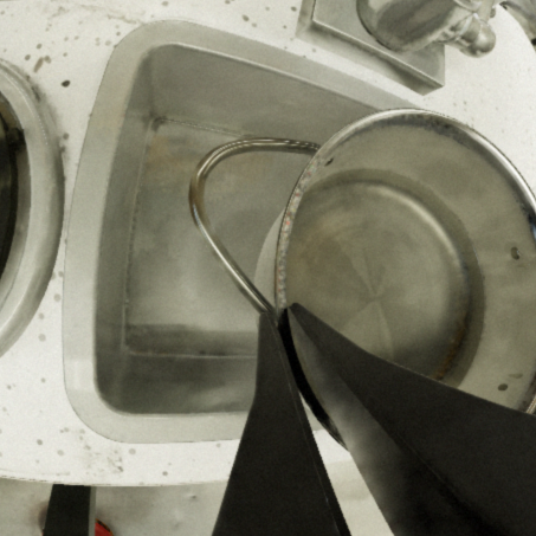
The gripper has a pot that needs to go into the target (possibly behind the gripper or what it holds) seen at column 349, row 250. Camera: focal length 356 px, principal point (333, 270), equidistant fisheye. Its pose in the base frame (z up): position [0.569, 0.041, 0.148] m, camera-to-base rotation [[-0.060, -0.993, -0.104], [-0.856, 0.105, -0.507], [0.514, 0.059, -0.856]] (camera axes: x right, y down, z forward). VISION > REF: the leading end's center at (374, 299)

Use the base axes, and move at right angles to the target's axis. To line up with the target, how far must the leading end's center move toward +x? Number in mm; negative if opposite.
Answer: 23.6

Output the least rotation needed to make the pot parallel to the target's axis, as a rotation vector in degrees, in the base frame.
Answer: [5, -12, 0]

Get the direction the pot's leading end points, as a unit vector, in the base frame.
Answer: [-0.21, -0.09, -0.97]

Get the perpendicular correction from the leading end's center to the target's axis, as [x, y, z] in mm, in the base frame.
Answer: [23.6, 3.8, 0.0]

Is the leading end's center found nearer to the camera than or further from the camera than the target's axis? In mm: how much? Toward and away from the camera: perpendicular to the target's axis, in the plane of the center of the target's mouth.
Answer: 8.6 mm further

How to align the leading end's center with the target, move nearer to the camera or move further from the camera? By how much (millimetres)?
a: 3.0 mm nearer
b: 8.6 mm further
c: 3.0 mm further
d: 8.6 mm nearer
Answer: d

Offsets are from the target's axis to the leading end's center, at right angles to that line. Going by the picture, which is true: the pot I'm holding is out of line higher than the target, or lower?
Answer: lower

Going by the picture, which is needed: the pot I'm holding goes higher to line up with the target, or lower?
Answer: higher

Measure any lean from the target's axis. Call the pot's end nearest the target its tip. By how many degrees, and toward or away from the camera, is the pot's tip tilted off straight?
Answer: 7.8 degrees, away from the camera.

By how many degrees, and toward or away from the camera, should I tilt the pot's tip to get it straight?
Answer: 7.8 degrees, toward the camera.

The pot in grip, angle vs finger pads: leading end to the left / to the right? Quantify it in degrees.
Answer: 12.2 deg left

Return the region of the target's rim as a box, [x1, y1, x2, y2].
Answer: [98, 39, 489, 413]

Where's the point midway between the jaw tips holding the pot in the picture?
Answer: (279, 317)

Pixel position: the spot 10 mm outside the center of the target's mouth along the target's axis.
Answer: (361, 250)

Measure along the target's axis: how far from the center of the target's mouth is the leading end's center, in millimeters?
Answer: 13.1 mm

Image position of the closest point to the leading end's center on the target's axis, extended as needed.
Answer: (365, 250)

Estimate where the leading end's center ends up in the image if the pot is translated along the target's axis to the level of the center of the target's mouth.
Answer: (358, 296)
